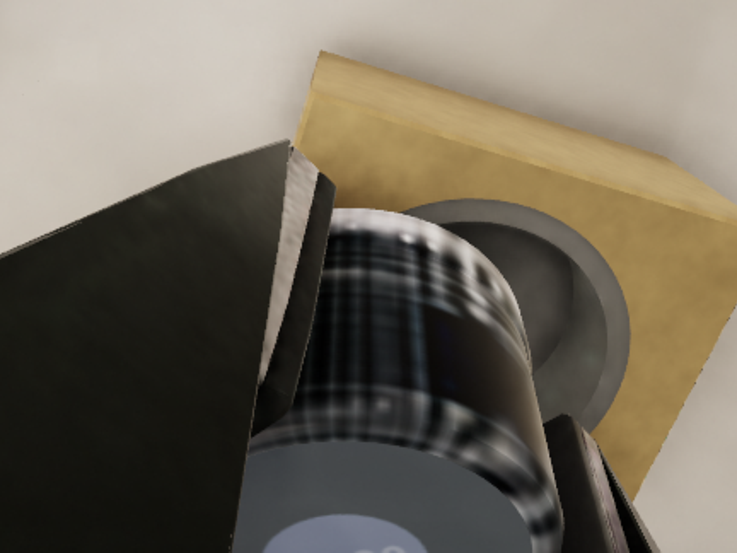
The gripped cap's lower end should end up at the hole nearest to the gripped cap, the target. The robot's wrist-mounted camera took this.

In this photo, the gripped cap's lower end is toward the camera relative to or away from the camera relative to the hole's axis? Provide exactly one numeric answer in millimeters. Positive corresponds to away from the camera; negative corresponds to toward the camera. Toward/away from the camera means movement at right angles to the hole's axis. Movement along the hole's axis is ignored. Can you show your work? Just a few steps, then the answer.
Leading end at [350, 346], hole at [462, 354]
Gap along the axis ≈ 11.6 mm
Pushed straight in, it lands at [349, 286]
Its miss has a component of 84.8 px toward the camera
Scale that way ≈ 7.9 px/mm
Offset = 84.8 / 7.9 = 10.7 mm
=> -10.7
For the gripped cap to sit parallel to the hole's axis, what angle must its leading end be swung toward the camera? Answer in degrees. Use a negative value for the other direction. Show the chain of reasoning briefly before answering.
If it were straight, the gripped cap would be seen about 33° from end-on
It's seen about 45° from end-on
Its back end leans 45 - 33 = 12° away from the camera, so its leading end points toward the camera
=> -12
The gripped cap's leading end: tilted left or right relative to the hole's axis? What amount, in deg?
right, 3°
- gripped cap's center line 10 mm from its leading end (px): [348, 437]
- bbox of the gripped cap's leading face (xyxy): [180, 205, 520, 459]
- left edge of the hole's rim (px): [319, 376]
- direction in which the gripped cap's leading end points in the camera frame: [0.00, -0.47, 0.88]
